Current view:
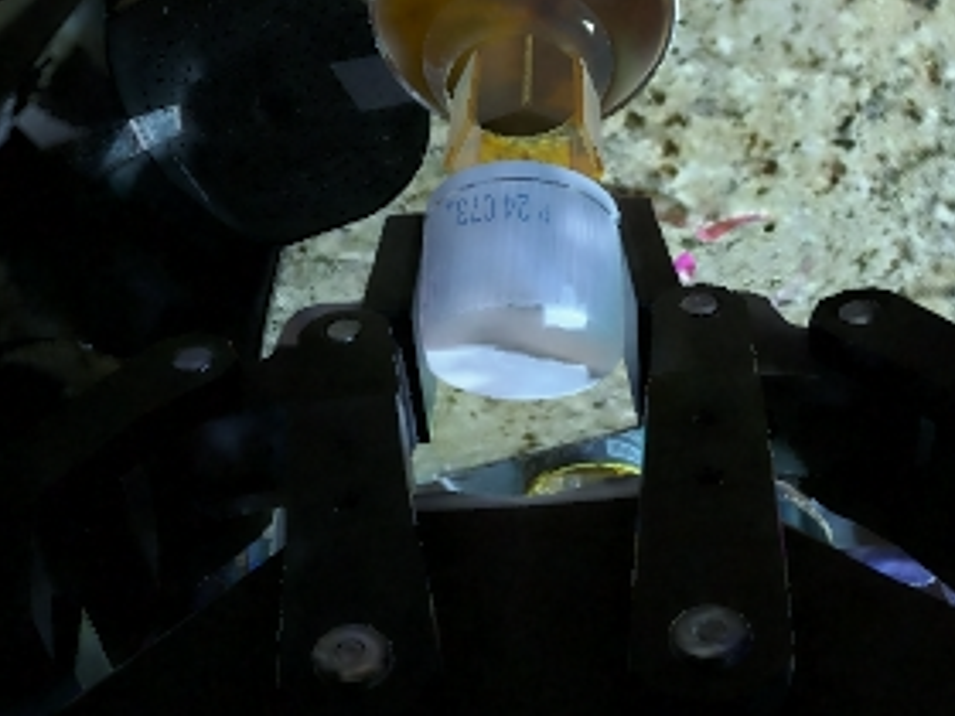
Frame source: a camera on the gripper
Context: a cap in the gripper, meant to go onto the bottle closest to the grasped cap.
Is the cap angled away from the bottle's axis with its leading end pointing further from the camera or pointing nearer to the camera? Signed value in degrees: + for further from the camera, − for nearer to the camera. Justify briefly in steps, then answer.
Leading end at (521, 220)
20 mm back along its center line: (518, 332)
If it were straight, that would be at (518, 309)
The difference has a component of 25.9 px further from the camera
At about 4.89 px/mm, that's 25.9 / 4.89 = 5.3 mm
Its rear end leans asin(5.3 / 20) = 15° that way, so its leading end points nearer to the camera
=> -15
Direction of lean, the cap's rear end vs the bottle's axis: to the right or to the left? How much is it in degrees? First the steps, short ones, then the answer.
Leading end at (521, 220)
20 mm back along its center line: (518, 332)
If it were straight, that would be at (518, 309)
The difference has a component of 1.8 px to the right
At about 7.01 px/mm, that's 1.8 / 7.01 = 0.3 mm
Its rear end leans asin(0.3 / 20) = 1° that way, so its leading end points to the left
=> 1 degree right
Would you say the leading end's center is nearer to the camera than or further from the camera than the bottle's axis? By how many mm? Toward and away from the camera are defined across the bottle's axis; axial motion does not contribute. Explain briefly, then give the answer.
Leading end at (521, 220), bottle at (523, 169)
Gap along the axis ≈ 7.2 mm
Pushed straight on, it lands at (523, 192)
Its miss has a component of 23.4 px further from the camera
Scale that way ≈ 4.95 px/mm
Offset = 23.4 / 4.95 = 4.7 mm
=> 4.7 mm further
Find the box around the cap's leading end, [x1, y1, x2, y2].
[425, 159, 618, 272]
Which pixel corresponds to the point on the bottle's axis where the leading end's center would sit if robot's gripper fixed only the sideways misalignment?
(522, 197)
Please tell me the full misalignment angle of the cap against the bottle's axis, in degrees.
15
